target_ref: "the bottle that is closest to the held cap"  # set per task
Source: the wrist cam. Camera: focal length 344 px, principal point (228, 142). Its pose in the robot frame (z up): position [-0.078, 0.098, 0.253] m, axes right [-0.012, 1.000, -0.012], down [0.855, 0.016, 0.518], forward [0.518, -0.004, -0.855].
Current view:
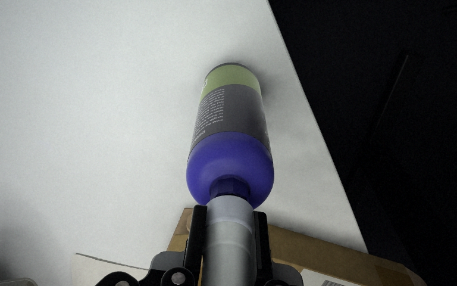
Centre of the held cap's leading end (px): (228, 212)
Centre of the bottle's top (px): (229, 206)
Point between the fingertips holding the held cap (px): (227, 222)
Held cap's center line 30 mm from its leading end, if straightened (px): (228, 261)
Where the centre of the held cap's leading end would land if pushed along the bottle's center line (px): (228, 210)
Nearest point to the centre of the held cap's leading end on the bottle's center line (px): (229, 208)
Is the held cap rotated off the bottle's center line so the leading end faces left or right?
Right
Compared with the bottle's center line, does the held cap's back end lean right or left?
Left
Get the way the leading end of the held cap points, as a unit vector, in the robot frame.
[-0.09, 0.03, -1.00]
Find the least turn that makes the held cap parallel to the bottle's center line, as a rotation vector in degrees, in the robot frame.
[-2, -5, 0]
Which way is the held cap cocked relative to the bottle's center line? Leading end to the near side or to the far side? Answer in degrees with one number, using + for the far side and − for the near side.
-5
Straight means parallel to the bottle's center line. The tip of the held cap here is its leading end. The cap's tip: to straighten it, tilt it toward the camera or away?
Away, by 5°.
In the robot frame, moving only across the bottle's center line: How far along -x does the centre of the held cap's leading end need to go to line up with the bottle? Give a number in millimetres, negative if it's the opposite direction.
3.0
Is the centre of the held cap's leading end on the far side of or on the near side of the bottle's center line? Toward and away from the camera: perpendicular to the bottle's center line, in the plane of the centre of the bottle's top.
Far side
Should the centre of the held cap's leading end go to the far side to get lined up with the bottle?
No
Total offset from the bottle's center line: 3.0 mm
